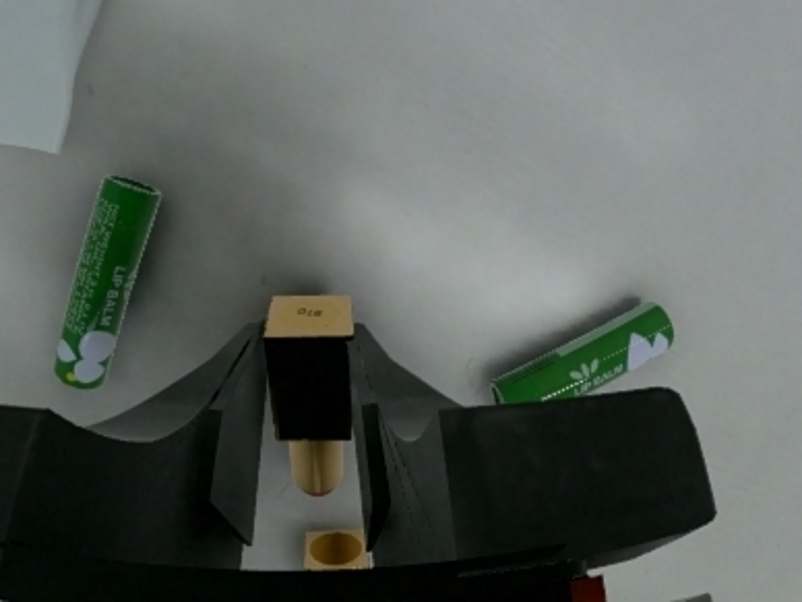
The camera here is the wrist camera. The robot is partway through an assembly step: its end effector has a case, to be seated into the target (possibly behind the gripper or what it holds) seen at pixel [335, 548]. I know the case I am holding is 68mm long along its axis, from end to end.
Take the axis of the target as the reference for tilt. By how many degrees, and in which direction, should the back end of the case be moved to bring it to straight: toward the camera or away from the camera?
14.8°, away from the camera

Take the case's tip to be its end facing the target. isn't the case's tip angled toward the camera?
no

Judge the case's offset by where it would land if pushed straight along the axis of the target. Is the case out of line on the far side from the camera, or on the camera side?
On the far side from the camera, 3.3 mm.

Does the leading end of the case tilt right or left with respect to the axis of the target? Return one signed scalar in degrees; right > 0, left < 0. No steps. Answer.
-0.7

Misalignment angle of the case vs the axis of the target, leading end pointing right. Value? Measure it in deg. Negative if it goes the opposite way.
-0.7

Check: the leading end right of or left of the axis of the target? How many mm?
left, 5.0 mm

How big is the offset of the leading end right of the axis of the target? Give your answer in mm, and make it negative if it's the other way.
-5.0
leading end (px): [318, 484]
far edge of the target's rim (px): [334, 532]
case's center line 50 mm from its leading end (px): [312, 368]
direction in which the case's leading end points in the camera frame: [0.03, 0.89, 0.45]
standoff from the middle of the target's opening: 27.3 mm
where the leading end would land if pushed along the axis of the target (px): [321, 543]
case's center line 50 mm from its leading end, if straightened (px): [309, 349]
